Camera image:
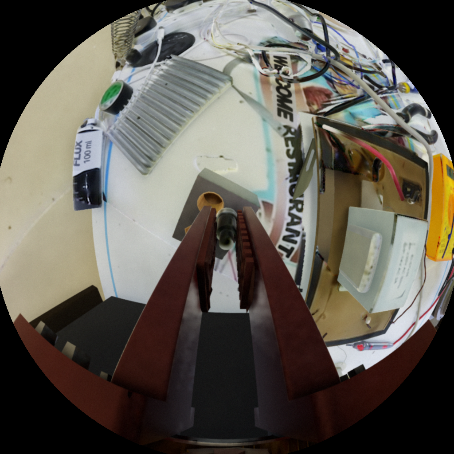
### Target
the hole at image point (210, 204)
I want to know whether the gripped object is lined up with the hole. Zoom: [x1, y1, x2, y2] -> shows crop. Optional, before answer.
[180, 170, 280, 270]
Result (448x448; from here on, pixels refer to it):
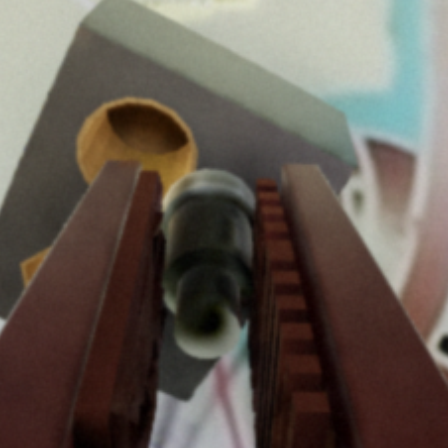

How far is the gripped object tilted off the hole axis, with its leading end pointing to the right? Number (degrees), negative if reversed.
-3

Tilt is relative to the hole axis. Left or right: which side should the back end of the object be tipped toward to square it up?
Left

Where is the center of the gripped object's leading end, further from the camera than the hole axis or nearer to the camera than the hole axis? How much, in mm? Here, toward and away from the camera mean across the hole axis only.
Further, 4 mm

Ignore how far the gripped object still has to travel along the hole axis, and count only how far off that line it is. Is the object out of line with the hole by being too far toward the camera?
No

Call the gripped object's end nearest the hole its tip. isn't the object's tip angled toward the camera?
no

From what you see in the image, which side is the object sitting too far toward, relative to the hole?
The right

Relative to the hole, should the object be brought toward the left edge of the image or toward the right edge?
It should be brought toward the left edge.
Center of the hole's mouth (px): (136, 155)
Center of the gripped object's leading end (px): (209, 209)
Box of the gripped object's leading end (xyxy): [163, 166, 256, 250]
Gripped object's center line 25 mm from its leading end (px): (207, 316)
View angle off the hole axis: 27°
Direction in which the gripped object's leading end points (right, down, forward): [0.01, -0.49, 0.87]
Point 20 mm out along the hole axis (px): (106, 231)
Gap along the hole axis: 3 mm
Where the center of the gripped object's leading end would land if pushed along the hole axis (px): (211, 200)
